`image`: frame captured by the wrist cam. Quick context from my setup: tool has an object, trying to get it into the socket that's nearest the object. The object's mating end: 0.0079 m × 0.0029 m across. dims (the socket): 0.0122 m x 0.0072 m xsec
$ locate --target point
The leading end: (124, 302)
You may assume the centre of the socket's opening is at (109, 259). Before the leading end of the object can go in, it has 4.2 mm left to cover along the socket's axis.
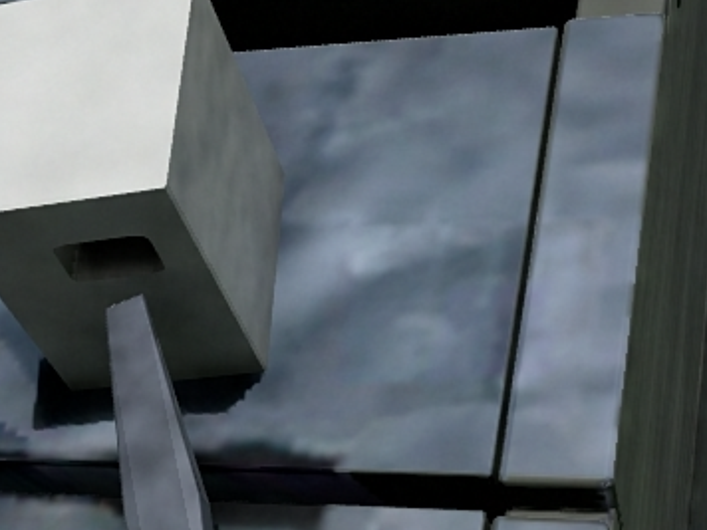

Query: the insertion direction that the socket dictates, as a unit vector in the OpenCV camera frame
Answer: [0.09, -0.90, 0.42]
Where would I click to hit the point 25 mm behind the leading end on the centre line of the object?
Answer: (159, 475)
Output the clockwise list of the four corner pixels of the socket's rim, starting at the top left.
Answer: (49, 246), (146, 233), (168, 271), (74, 283)
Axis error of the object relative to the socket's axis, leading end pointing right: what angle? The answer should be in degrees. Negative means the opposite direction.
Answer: -15
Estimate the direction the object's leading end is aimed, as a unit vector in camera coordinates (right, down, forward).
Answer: [-0.19, -0.84, 0.50]
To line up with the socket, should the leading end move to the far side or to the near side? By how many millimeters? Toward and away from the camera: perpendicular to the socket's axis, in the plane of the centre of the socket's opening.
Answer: near side, 2 mm
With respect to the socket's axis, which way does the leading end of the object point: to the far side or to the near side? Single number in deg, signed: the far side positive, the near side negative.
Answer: 8
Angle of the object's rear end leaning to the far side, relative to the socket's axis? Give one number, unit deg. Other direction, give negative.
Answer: -8
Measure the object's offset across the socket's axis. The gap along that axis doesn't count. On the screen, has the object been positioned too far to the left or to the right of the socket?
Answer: It has been positioned too far to the right.
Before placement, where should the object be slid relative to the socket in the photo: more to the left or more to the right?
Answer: It should be slid more to the left.
